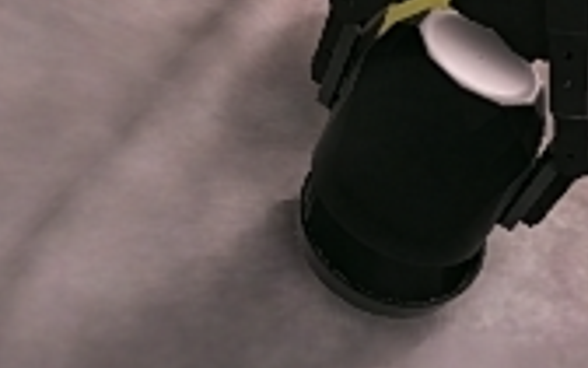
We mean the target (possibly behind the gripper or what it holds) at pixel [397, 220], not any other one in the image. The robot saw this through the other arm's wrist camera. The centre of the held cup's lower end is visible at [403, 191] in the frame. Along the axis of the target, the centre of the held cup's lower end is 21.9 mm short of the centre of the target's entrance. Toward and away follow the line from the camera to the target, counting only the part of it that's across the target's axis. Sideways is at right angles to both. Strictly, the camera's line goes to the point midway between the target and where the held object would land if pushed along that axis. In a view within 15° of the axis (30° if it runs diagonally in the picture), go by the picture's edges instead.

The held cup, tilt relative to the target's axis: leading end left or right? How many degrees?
Left, 1°
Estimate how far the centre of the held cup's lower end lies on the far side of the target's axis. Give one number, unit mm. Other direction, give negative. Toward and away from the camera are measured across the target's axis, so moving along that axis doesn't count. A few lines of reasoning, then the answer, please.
Leading end at [403, 191], target at [397, 220]
Gap along the axis ≈ 21.9 mm
Pushed straight in, it lands at [386, 221]
Its miss has a component of 6.1 px towards the camera
Scale that way ≈ 1.84 px/mm
Offset = 6.1 / 1.84 = 3.3 mm
So: -3.3
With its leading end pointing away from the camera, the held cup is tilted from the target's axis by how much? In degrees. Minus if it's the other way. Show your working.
Leading end at [403, 191]
50 mm back along its center line: [459, 95]
If it were straight, that would be at [449, 106]
The difference has a component of 15.2 px away from the camera
At about 1.96 px/mm, that's 15.2 / 1.96 = 7.8 mm
Its top leans asin(7.8 / 50) = 9° that way, so its leading end points towards the camera
So: -9
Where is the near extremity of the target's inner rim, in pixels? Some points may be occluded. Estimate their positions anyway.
[360, 288]
